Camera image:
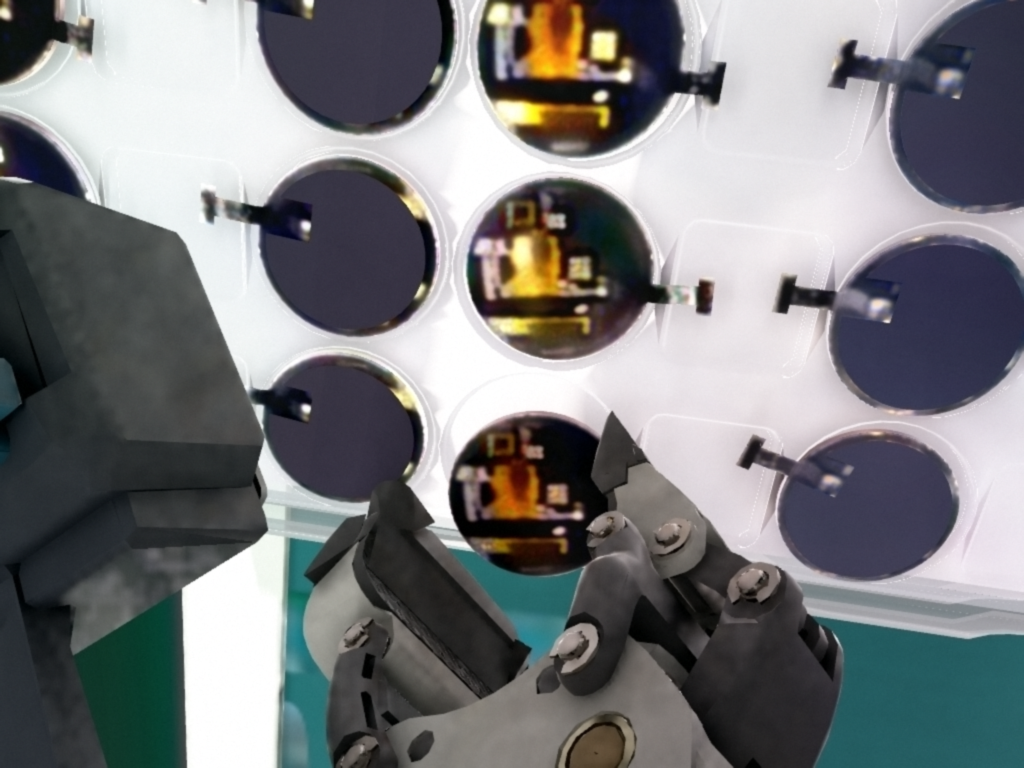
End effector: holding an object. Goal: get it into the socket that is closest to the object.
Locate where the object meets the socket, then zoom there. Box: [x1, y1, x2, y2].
[360, 230, 720, 590]
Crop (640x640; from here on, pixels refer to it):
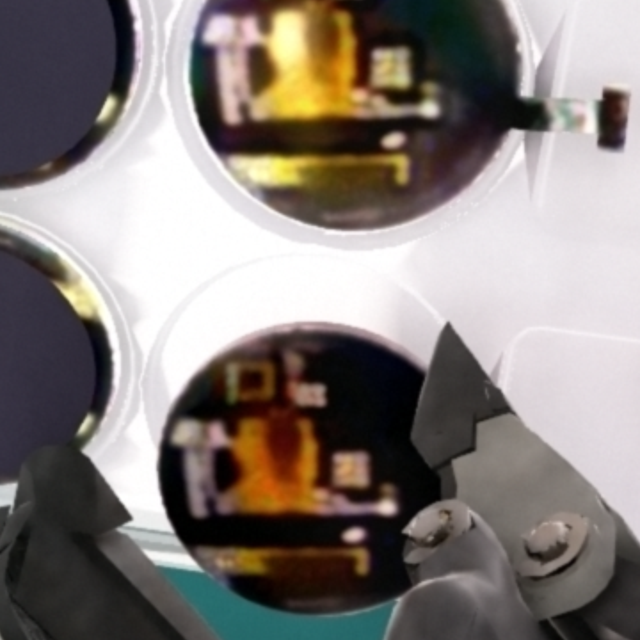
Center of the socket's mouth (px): [307, 406]
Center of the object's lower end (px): [315, 468]
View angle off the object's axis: 26 degrees
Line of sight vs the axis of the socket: 29 degrees
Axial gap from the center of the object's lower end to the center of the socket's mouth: 12 mm
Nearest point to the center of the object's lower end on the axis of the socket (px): [300, 445]
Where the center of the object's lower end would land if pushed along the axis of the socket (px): [322, 427]
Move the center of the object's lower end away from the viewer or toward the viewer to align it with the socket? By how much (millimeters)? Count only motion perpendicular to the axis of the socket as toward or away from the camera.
Toward, 3 mm
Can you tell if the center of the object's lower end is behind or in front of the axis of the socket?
Behind
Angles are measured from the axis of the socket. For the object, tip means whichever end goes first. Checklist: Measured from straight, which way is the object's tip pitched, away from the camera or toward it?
The tip is pitched 5° away from the camera.
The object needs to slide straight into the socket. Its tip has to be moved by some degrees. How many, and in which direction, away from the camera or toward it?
5 degrees, toward the camera.
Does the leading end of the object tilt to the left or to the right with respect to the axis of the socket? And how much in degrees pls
0 degrees
